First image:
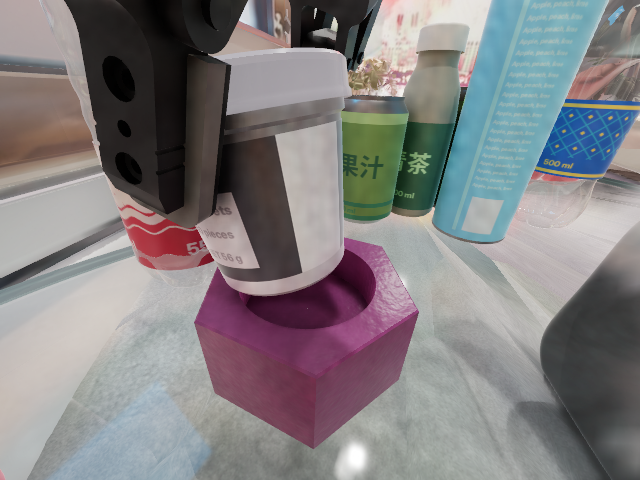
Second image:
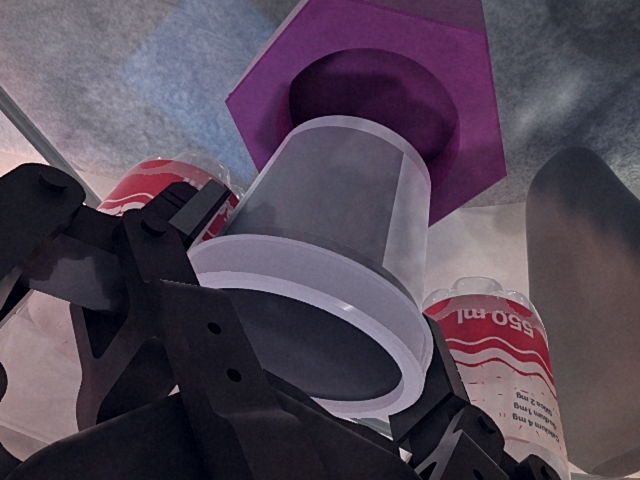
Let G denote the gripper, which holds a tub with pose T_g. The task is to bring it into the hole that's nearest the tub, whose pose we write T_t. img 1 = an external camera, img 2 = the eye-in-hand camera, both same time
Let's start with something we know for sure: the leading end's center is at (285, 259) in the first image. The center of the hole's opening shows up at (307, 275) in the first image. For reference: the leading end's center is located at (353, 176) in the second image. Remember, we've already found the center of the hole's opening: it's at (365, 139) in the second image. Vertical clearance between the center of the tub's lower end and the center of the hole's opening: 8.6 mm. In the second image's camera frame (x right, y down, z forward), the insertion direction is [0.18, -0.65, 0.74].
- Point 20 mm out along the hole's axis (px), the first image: (308, 237)
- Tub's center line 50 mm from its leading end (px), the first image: (254, 139)
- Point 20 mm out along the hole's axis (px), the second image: (357, 172)
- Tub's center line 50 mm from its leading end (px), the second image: (309, 298)
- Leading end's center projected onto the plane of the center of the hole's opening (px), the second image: (356, 162)
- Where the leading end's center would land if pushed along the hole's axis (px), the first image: (286, 275)

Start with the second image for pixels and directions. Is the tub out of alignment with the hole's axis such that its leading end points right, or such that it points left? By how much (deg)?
Right, 5.0°

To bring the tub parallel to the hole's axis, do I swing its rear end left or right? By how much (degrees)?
Right, 5.0°

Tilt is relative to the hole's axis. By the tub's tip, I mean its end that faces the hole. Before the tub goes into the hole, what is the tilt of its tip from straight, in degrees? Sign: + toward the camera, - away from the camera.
+10.5°

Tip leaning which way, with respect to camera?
Toward the camera.

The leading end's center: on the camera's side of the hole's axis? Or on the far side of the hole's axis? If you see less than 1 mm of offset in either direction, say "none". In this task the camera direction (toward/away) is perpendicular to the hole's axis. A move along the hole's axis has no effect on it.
Far side

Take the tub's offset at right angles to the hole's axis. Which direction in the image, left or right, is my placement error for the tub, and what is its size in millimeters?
Left, 1.1 mm
